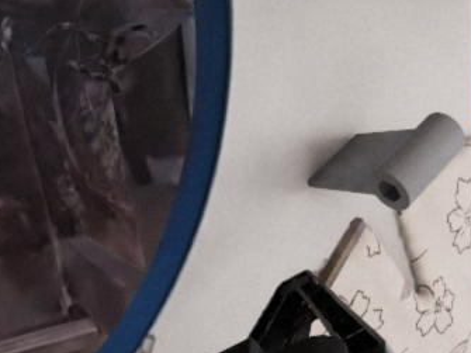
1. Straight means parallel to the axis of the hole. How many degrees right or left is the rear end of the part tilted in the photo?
11° right.
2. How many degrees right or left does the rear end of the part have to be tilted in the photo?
11° left.
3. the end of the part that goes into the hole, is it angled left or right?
left
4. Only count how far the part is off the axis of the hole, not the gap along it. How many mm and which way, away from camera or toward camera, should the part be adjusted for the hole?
1.7 mm away from the camera.
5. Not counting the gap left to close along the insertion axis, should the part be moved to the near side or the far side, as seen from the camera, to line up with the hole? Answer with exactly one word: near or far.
far
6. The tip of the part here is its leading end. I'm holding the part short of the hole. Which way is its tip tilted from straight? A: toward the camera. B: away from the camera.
B
